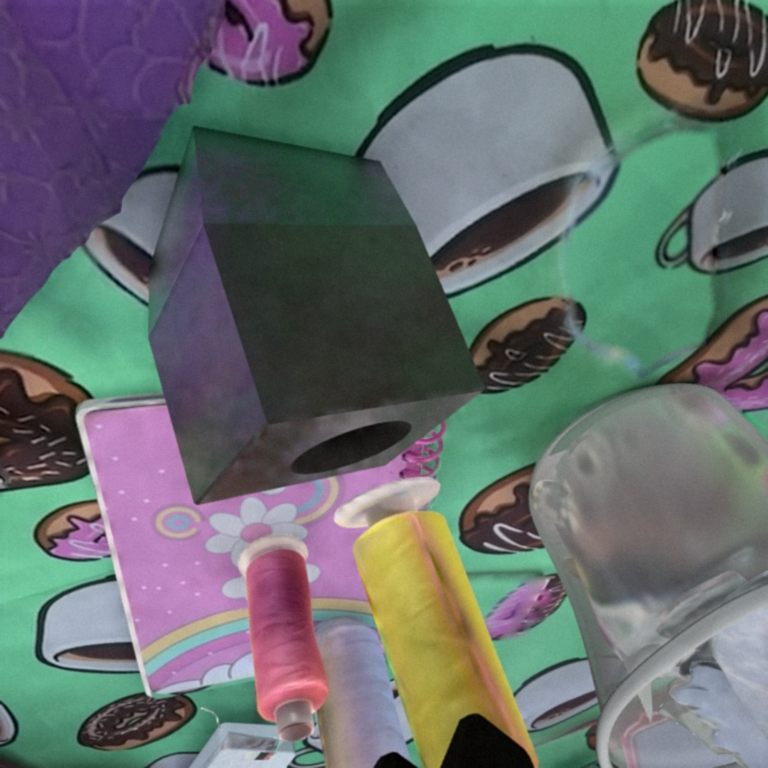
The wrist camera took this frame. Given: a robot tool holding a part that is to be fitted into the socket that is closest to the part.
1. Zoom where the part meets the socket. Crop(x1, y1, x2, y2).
crop(200, 290, 640, 730)
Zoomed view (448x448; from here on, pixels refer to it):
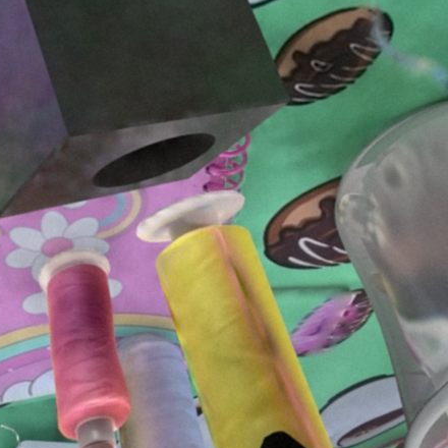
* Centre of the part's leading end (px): (189, 213)
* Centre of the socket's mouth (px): (154, 161)
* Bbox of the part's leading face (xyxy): [135, 187, 242, 238]
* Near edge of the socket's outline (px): (147, 145)
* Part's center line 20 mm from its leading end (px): (223, 309)
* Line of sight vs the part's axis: 73°
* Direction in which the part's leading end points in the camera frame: [-0.32, -0.84, 0.43]
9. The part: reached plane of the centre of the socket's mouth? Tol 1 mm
No
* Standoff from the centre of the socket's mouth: 1.27 cm
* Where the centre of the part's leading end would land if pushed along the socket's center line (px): (169, 156)
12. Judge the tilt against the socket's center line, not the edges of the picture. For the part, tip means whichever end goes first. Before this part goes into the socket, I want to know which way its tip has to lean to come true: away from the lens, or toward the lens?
Toward the lens
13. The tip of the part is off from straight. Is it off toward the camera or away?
away
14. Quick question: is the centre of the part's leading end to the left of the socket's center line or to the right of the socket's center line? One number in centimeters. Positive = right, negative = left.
+0.32
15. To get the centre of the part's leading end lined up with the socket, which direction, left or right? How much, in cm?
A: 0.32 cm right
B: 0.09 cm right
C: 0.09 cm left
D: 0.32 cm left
D
